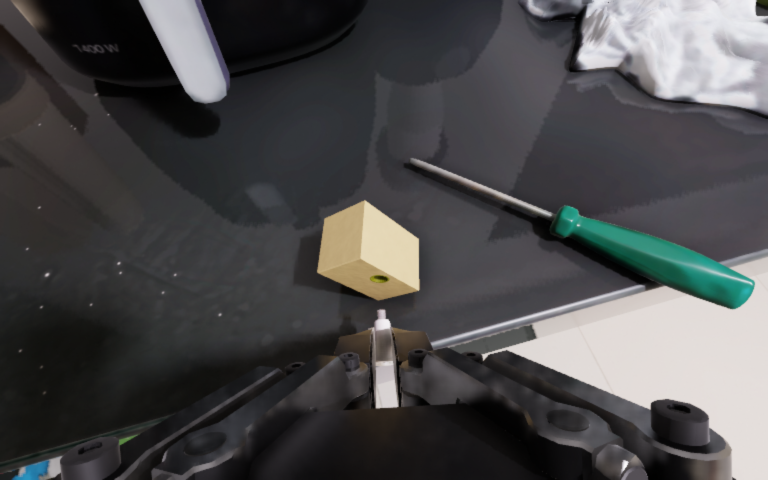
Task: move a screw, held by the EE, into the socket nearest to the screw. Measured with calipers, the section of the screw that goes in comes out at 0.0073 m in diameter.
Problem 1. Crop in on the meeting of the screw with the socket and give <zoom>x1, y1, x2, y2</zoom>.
<zoom>320, 240, 470, 390</zoom>
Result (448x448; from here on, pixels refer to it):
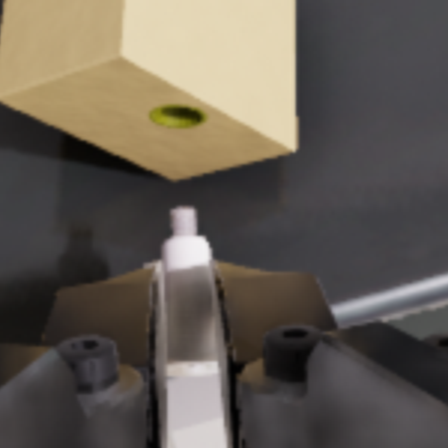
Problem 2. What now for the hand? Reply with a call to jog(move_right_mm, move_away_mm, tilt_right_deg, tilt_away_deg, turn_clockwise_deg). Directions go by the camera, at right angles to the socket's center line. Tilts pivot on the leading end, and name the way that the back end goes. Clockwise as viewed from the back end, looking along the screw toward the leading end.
jog(-1.4, 2.5, -5, 0, 0)
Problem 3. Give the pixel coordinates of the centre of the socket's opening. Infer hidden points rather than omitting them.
[177, 116]
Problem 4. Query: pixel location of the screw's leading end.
[183, 209]
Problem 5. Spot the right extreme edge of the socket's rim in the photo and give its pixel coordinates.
[202, 117]
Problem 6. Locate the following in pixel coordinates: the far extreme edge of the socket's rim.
[177, 126]
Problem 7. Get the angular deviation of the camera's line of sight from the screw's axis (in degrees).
72
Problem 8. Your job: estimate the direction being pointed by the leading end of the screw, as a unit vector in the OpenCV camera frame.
[-0.06, -0.87, 0.49]
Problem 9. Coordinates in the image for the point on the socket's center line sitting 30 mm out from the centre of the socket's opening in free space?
[169, 304]
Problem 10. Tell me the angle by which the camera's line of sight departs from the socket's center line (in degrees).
67
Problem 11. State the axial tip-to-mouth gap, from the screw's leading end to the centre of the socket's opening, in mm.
16
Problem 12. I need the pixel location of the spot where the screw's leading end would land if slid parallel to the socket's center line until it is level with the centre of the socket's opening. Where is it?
[187, 110]
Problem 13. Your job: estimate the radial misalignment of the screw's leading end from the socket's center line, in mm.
3
